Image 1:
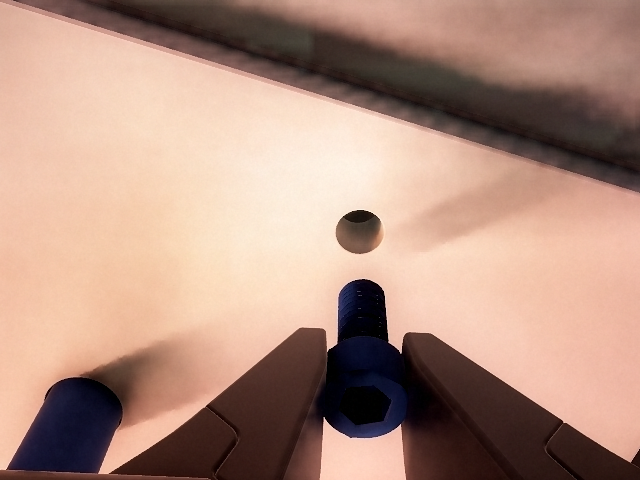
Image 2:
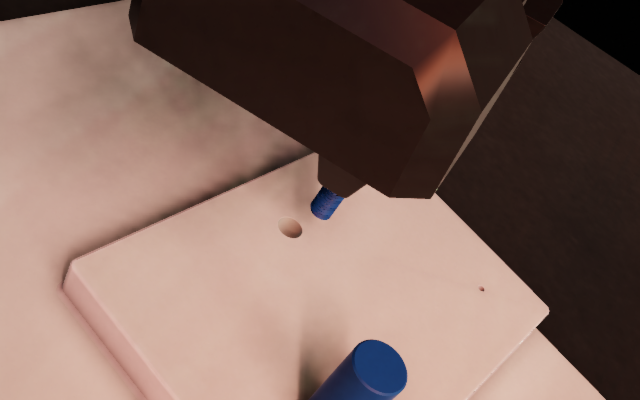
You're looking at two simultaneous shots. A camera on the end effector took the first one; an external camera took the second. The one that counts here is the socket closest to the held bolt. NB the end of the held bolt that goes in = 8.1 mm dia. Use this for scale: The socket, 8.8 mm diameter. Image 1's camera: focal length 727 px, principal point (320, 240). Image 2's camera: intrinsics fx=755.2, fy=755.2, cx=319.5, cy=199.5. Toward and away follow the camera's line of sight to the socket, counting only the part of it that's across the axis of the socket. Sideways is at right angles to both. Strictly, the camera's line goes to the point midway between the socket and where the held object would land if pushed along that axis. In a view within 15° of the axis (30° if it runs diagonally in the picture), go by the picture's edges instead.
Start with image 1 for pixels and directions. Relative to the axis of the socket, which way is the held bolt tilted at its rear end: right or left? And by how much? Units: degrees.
left, 1 degree

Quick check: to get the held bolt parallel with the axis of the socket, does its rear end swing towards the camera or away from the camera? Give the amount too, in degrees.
towards, 1 degree

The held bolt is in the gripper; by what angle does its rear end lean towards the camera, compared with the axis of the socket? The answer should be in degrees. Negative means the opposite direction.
-1

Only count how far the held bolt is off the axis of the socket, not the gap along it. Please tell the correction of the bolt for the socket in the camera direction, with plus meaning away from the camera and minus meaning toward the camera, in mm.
-5 mm

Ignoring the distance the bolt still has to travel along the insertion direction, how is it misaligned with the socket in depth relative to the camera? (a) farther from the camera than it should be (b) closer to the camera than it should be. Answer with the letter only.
a
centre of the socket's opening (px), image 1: (360, 232)
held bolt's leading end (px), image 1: (361, 297)
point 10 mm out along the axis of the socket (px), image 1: (361, 257)
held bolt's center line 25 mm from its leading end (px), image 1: (364, 389)
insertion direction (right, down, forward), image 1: [0.02, -0.44, 0.90]
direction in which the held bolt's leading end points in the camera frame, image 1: [0.03, -0.46, 0.89]
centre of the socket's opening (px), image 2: (290, 227)
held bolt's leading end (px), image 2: (320, 210)
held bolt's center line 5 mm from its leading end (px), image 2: (326, 201)
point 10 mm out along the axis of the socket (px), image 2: (301, 209)
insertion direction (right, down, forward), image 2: [-0.42, 0.63, 0.66]
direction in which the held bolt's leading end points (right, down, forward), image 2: [-0.43, 0.61, 0.67]
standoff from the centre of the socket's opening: 15 mm
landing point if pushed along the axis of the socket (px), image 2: (302, 236)
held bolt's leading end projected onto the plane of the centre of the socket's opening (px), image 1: (359, 257)
